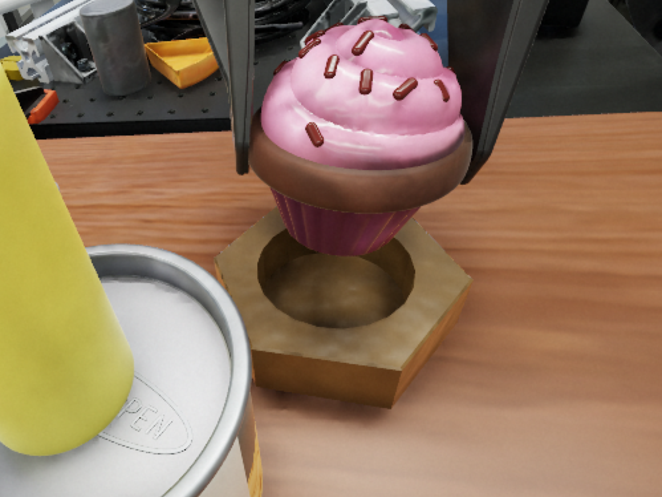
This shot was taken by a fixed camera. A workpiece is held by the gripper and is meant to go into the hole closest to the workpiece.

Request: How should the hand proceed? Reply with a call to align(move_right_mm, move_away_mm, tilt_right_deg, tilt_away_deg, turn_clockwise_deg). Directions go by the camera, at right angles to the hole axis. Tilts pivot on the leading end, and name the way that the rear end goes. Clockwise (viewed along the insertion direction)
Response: align(-0.4, 0.2, -5, -5, 0)

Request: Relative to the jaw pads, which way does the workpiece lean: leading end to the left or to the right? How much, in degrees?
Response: Right, 1 deg

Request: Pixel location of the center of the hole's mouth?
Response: (332, 267)

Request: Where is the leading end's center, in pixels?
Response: (337, 223)

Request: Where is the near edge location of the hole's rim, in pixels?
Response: (328, 328)

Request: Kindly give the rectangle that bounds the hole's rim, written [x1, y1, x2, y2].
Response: [257, 217, 415, 328]

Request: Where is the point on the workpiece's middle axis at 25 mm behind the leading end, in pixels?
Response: (352, 140)

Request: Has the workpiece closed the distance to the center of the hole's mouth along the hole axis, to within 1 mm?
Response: No

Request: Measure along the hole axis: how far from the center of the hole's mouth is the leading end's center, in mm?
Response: 18 mm

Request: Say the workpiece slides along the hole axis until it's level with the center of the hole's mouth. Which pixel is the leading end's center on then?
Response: (334, 267)
